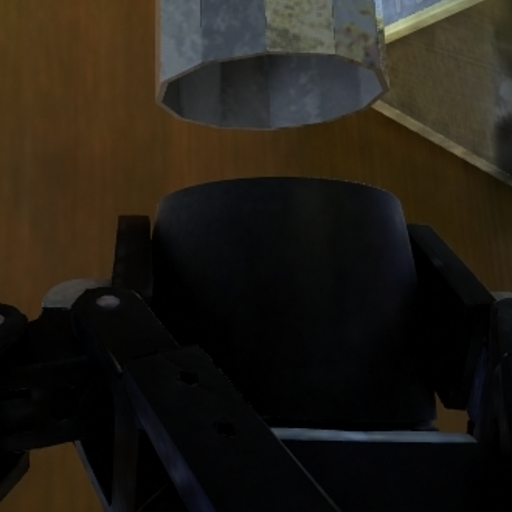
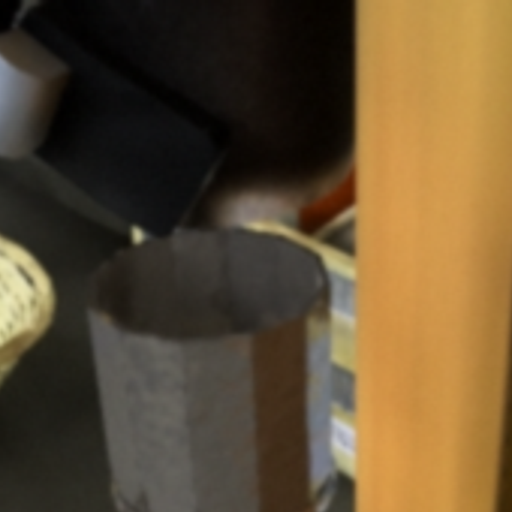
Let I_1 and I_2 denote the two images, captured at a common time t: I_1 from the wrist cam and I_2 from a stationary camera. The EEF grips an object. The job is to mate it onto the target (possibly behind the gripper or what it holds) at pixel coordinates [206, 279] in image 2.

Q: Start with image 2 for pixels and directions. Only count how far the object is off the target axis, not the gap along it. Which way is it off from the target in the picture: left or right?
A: Right

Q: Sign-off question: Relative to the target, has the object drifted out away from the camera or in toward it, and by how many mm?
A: In toward the camera, 1.0 mm

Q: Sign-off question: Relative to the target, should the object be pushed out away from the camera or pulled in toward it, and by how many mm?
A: Out away from the camera, 1.0 mm

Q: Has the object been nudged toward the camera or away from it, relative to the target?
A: Toward it
